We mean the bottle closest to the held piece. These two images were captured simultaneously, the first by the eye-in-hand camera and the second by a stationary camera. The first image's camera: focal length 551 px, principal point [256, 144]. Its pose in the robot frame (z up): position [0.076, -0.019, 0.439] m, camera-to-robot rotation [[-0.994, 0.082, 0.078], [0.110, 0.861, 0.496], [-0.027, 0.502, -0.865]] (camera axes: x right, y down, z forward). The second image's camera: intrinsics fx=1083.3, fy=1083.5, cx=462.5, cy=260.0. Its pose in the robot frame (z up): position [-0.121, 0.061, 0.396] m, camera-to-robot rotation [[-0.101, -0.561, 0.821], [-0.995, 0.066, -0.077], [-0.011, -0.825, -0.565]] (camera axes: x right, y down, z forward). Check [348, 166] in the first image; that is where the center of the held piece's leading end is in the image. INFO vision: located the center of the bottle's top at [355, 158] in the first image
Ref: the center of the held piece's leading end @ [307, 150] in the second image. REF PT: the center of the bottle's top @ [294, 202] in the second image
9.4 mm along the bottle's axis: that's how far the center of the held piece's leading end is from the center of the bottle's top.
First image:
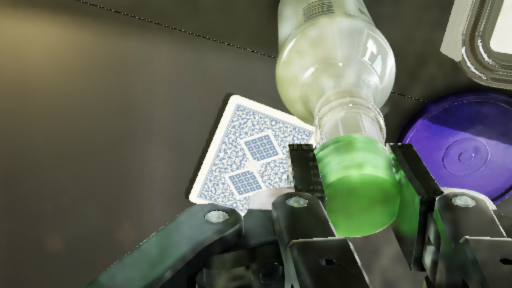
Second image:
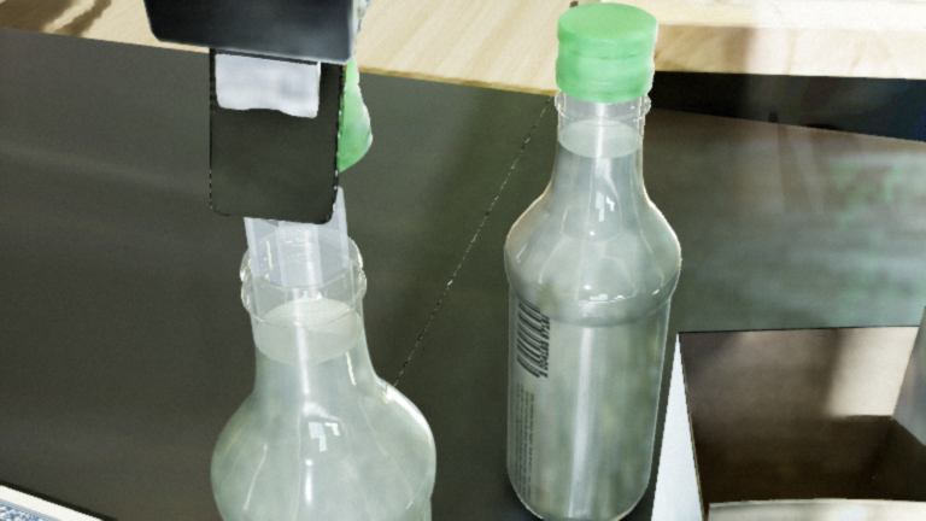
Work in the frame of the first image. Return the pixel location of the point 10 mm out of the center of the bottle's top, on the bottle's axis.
[359, 176]
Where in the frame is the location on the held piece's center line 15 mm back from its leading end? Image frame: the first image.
[356, 201]
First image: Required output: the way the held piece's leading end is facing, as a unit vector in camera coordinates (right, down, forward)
[0.00, -0.61, 0.79]
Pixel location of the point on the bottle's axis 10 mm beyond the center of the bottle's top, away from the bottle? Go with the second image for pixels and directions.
[289, 156]
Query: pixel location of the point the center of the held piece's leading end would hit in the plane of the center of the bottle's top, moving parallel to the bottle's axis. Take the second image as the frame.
[311, 192]
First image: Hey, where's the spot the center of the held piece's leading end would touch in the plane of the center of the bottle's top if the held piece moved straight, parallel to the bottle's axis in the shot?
[345, 150]
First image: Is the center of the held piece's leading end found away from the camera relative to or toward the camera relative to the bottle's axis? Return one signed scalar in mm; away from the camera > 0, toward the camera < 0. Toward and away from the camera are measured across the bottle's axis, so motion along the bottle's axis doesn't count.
-3.8
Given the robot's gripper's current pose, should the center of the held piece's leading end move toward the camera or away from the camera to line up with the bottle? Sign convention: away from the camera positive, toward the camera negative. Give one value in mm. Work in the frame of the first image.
+3.8
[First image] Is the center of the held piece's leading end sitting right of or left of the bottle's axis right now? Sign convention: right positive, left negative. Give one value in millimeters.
-2.7
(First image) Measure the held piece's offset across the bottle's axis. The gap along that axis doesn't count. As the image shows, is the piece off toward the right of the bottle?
No
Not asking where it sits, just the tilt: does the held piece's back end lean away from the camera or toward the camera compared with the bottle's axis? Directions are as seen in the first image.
Away
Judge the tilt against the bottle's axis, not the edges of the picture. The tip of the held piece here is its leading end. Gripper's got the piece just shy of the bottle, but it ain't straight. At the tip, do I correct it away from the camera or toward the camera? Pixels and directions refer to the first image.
Away
